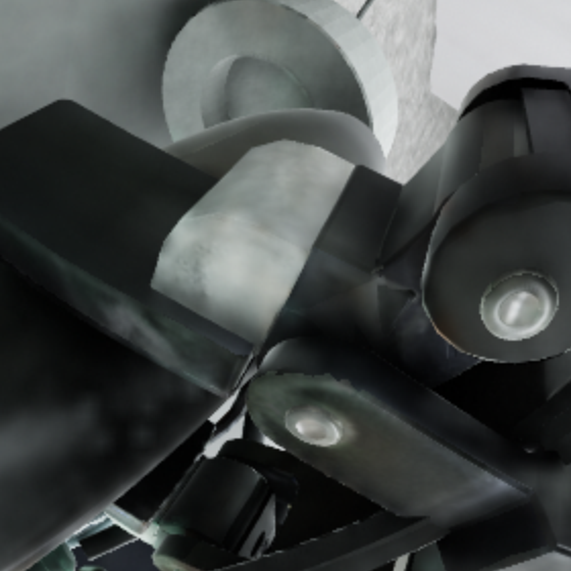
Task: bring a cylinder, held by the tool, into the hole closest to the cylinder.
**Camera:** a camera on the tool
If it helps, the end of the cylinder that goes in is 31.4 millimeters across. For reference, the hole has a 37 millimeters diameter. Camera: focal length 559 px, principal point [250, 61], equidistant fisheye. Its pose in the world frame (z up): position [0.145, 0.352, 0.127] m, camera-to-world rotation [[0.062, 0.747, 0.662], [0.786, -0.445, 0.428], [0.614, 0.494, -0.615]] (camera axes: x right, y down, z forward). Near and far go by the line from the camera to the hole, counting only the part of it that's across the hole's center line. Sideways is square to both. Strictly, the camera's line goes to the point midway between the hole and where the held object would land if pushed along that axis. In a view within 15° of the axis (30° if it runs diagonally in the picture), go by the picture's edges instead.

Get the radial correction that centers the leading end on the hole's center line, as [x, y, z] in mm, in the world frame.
[2.6, -9.6, -25.5]

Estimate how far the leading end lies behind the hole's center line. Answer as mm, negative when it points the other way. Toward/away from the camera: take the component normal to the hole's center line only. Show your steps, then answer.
Leading end at [339, 160], hole at [255, 120]
Gap along the axis ≈ 6.0 mm
Pushed straight in, it lands at [349, 151]
Its miss has a component of 54.3 px toward the viewer
Scale that way ≈ 3.14 px/mm
Offset = 54.3 / 3.14 = 17.3 mm
Answer: -17.3

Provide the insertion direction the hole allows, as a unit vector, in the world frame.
[0.37, 0.88, -0.30]

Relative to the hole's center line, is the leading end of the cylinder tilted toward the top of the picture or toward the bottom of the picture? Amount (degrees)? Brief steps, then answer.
Leading end at [339, 160]
50 mm back along its center line: [211, 250]
If it were straight, that would be at [218, 276]
The difference has a component of 25.2 px toward the top of the picture
At about 5.82 px/mm, that's 25.2 / 5.82 = 4.3 mm
Its tail end leans asin(4.3 / 50) = 5° that way, so its leading end points toward the bottom of the picture
Answer: Down, 5°

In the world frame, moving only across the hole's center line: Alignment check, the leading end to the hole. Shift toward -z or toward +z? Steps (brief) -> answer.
Move toward the bottom of the picture ≈ -21.2 mm, along [0.51, 0.07, 0.86]
Move away from the viewer ≈ 17.3 mm, along [0.78, -0.47, -0.42]
z: -21.2 × 0.86 + 17.3 × -0.42 = -25.5 mm
Answer: -z
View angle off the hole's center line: 39°
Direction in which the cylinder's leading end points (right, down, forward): [0.55, -0.16, 0.82]
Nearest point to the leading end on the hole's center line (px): [243, 128]
